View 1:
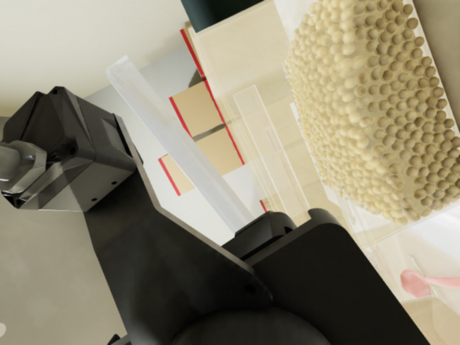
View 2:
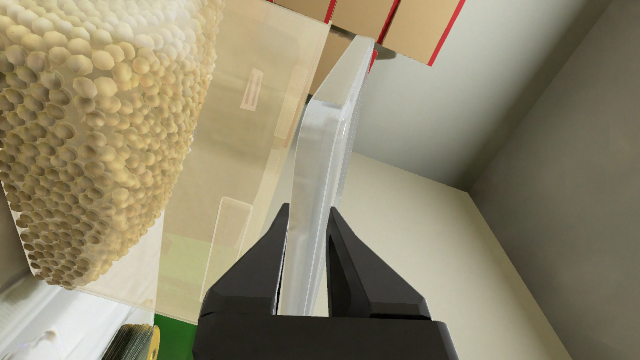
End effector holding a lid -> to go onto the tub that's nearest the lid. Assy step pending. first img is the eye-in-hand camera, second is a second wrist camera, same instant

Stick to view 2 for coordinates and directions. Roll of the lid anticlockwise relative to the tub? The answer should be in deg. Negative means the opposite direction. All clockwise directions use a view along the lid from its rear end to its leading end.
-1

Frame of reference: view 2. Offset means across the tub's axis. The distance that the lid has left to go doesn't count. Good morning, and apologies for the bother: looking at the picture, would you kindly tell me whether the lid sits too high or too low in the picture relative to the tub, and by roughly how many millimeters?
Too low, by 3 mm

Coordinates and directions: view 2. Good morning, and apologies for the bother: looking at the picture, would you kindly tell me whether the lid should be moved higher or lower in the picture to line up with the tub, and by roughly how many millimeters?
Higher, by 3 mm

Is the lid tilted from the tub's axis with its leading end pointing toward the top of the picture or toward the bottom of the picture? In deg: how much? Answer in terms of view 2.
Down, 6 degrees

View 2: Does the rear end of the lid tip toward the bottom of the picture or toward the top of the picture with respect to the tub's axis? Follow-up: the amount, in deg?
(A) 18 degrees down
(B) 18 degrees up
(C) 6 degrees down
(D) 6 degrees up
D

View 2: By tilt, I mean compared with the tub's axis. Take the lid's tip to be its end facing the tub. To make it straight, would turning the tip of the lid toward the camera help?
Yes

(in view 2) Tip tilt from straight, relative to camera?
13° away from the camera.
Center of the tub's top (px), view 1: [243, 156]
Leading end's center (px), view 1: [215, 168]
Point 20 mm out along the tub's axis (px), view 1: [229, 163]
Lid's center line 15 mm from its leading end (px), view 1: [205, 175]
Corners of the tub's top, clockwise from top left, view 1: [182, 14], [313, 296], [264, 206], [213, 98]
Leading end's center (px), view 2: [322, 175]
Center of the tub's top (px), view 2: [285, 159]
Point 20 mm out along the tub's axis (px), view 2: [305, 166]
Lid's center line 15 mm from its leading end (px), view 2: [338, 179]
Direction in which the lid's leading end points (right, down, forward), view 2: [-0.97, -0.22, 0.10]
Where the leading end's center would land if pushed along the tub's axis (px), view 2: [284, 162]
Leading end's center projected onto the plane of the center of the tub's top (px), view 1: [242, 155]
